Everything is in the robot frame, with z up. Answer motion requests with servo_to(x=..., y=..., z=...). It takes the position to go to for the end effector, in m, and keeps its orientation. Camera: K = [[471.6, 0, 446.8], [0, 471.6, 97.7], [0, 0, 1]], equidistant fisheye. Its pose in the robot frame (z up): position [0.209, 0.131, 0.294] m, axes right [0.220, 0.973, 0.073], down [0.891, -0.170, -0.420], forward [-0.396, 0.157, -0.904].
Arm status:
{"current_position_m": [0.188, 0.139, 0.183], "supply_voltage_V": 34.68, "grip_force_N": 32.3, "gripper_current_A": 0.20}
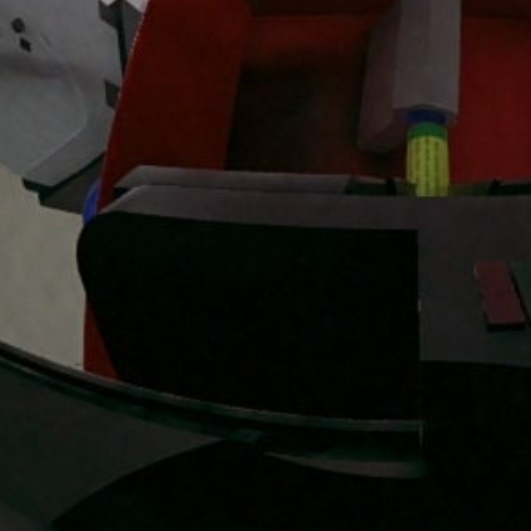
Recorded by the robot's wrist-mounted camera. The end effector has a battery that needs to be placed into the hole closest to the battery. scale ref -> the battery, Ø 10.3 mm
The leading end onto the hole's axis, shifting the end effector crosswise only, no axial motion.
servo_to(x=0.188, y=0.138, z=0.185)
